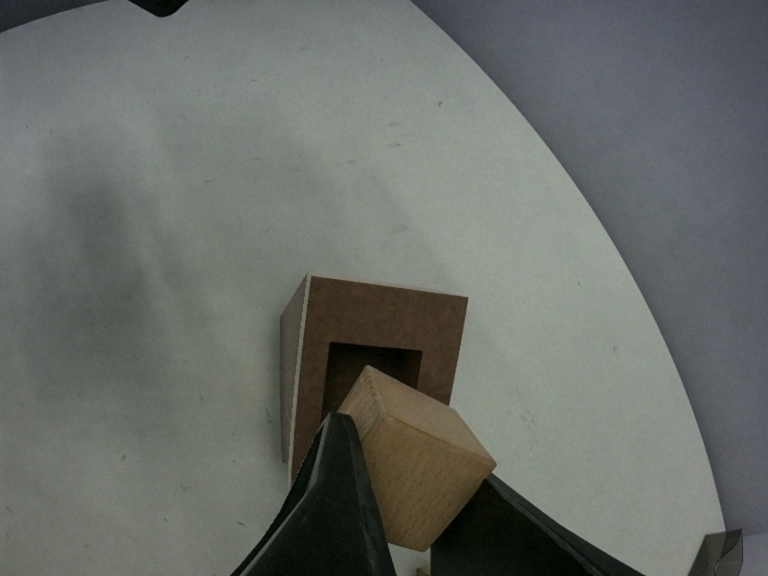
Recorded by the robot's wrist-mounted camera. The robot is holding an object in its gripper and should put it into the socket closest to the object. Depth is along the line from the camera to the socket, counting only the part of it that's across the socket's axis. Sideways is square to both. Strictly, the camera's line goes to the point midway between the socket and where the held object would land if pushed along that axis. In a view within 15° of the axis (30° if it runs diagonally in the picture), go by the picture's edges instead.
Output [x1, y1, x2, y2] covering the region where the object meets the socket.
[220, 250, 500, 530]
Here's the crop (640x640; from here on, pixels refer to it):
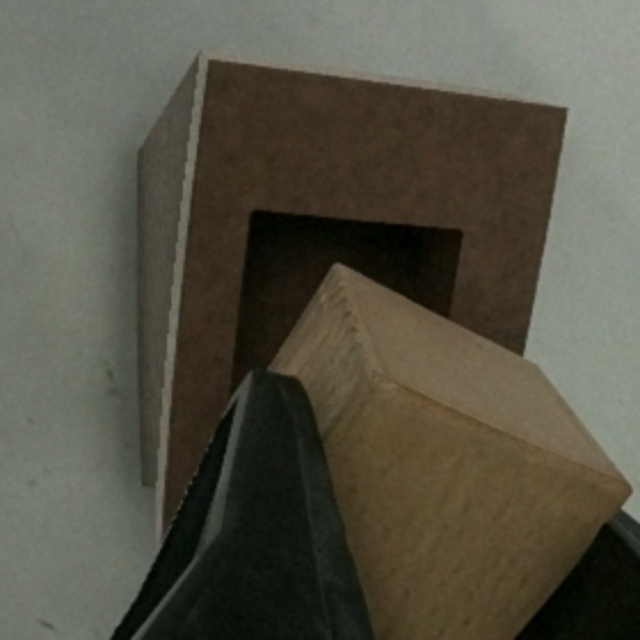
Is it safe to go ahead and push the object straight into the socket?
No. Swing the object's rear end 6 degrees to the right, pivoting on its leading end. Twist it 23 degrees anticlockwise, as seen from its rear end. Shift the object 2 mm to the right and 3 mm nearer to the camera. Then slide it straight in.
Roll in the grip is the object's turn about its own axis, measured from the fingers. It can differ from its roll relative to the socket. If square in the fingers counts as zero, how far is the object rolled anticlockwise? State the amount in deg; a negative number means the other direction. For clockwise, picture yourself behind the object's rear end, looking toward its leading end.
-8
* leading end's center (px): [377, 412]
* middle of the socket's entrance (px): [345, 323]
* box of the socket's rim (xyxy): [227, 209, 464, 420]
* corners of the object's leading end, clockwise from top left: [334, 259], [539, 364], [414, 537], [212, 452]
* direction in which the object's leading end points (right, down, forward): [-0.15, -0.12, 0.98]
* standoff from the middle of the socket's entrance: 23 mm
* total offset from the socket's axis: 4 mm
